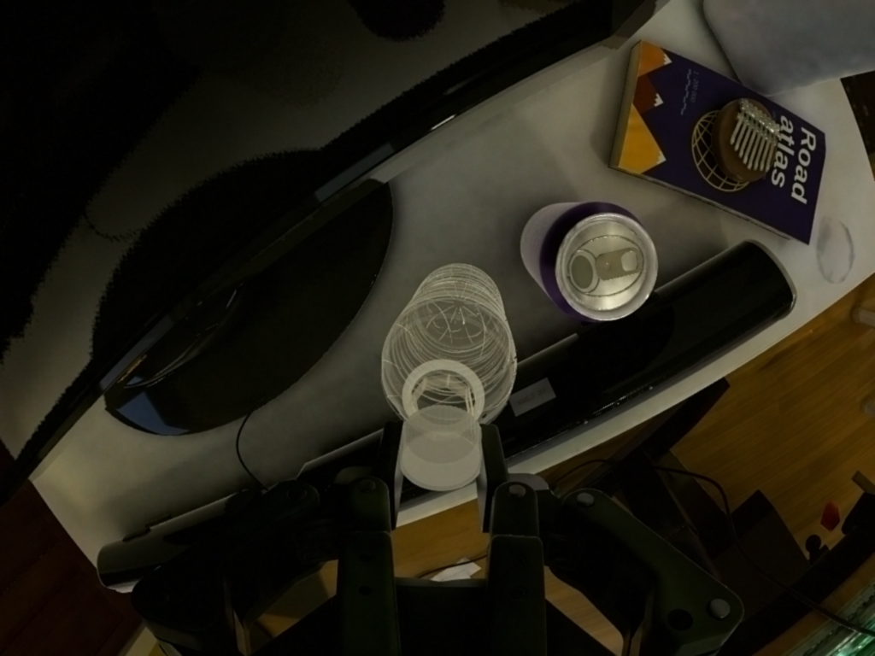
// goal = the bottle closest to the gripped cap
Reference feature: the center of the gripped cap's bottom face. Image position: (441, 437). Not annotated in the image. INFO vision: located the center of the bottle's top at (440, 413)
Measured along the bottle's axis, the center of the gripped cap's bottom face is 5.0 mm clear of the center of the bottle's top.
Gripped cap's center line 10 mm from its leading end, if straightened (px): (439, 452)
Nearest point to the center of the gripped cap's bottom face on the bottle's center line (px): (439, 420)
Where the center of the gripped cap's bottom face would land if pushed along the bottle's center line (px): (442, 430)

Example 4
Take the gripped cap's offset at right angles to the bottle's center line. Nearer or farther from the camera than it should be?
farther

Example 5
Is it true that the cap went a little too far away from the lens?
Yes
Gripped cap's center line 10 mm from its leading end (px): (441, 456)
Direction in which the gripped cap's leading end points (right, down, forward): [0.01, -0.43, 0.90]
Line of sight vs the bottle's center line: 27.2 degrees
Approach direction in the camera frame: [0.08, -0.27, 0.96]

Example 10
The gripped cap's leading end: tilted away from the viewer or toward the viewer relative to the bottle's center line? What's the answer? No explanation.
Toward

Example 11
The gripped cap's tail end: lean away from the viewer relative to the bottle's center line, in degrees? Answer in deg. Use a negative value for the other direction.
9.2

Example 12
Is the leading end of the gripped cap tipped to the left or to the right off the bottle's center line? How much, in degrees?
5.3 degrees left

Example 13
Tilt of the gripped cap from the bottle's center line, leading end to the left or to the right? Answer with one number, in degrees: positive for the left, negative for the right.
5.3
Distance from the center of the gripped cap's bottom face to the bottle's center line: 7 mm
